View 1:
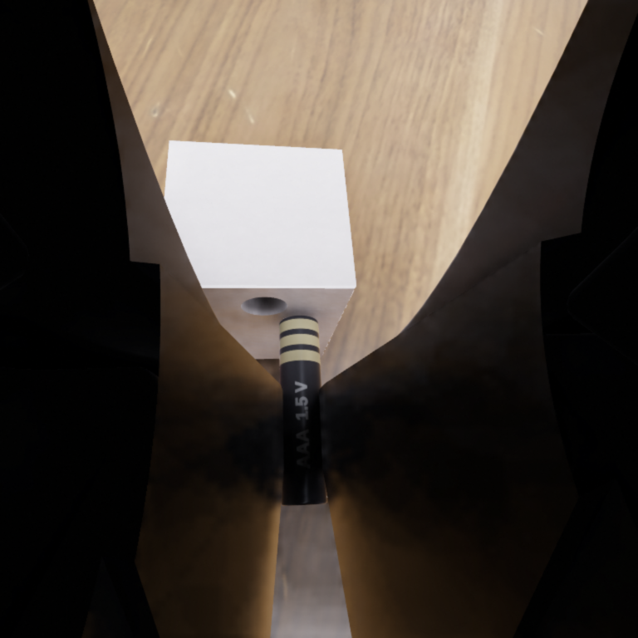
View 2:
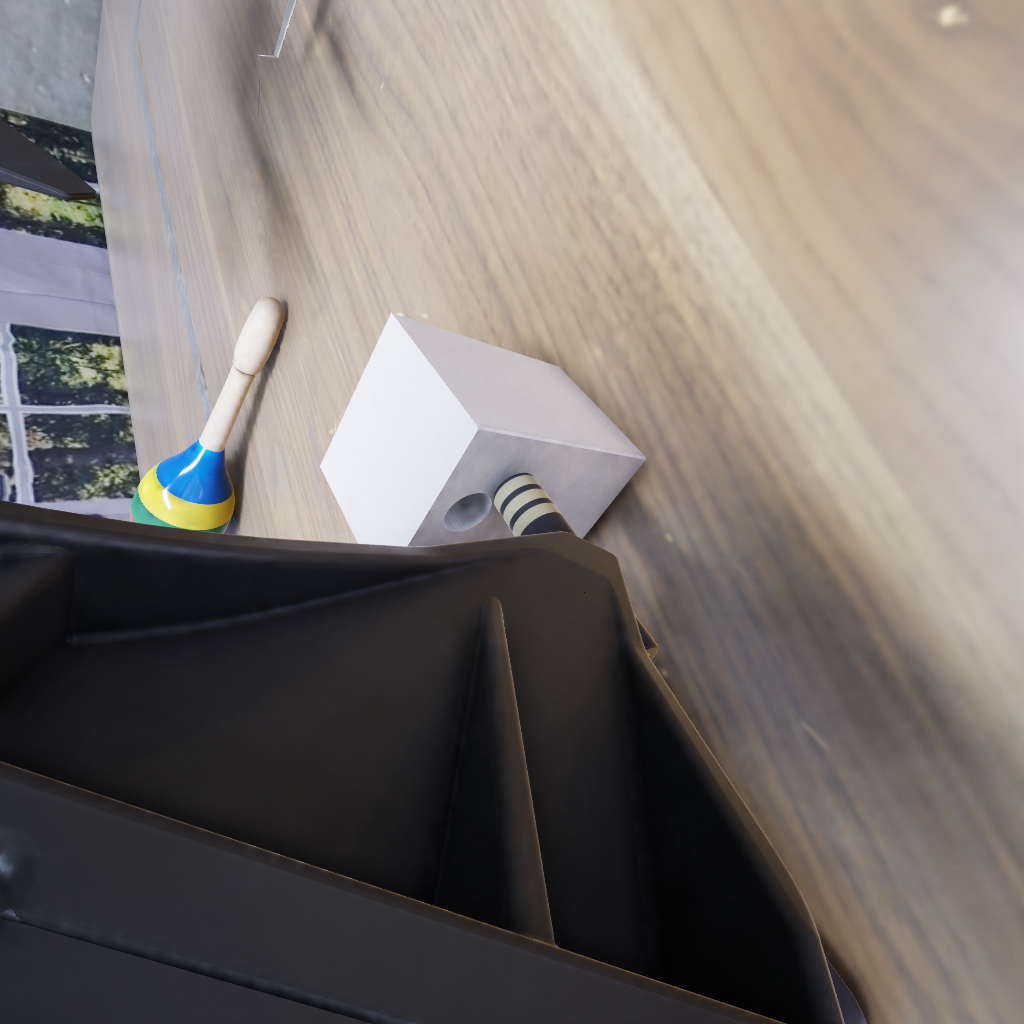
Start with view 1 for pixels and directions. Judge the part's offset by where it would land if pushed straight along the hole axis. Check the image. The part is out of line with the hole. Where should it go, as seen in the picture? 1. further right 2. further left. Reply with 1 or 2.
2
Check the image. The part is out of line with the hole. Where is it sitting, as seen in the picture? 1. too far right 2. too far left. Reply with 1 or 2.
1
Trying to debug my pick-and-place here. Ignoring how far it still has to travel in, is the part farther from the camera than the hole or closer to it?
Farther
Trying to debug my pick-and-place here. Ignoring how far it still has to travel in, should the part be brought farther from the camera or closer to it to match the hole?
Closer
